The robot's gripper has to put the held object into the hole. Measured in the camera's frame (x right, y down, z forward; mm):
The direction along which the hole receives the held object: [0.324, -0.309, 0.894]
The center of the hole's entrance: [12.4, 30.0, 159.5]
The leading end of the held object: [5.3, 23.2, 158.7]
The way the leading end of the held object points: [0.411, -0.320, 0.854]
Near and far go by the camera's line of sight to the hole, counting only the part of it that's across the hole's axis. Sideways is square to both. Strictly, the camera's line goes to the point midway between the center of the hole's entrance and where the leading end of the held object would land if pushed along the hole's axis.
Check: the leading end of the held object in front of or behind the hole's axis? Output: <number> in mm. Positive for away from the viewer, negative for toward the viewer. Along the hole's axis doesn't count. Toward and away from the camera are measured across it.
-3
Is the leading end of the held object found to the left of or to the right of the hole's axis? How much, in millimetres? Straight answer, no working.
9 mm left
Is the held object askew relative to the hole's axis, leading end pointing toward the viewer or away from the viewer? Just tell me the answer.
Toward
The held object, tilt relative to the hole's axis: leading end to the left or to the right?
Right
